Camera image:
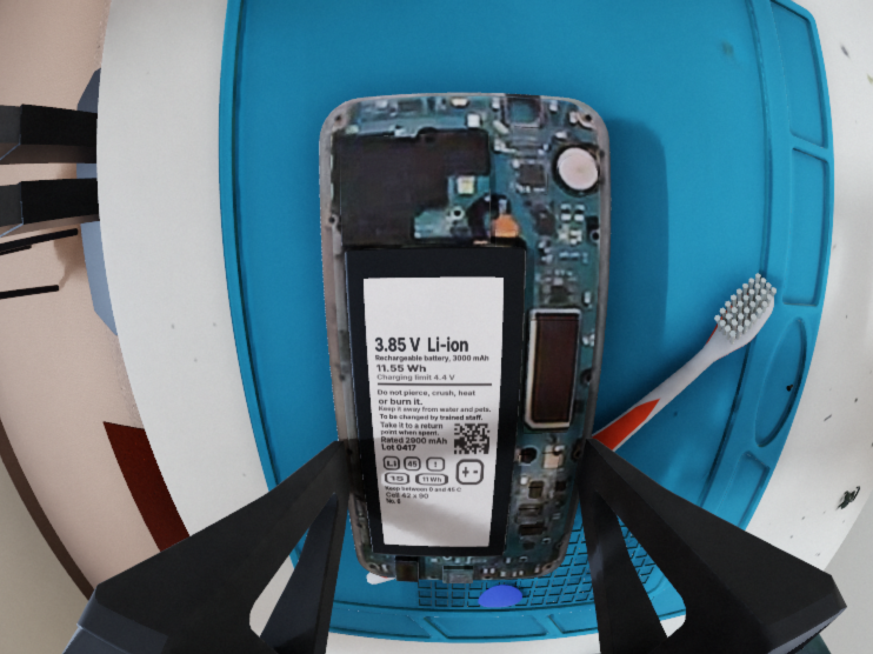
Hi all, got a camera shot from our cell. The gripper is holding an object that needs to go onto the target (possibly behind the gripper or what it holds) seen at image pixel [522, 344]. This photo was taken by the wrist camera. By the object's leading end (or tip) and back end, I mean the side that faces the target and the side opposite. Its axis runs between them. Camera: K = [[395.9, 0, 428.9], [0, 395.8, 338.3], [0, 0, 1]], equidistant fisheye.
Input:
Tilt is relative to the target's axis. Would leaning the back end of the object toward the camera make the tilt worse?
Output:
Yes

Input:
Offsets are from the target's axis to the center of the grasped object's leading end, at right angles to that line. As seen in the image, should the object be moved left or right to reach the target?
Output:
Right

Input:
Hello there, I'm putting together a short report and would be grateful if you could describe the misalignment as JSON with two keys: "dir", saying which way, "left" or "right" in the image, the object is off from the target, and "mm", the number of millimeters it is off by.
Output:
{"dir": "left", "mm": 18}
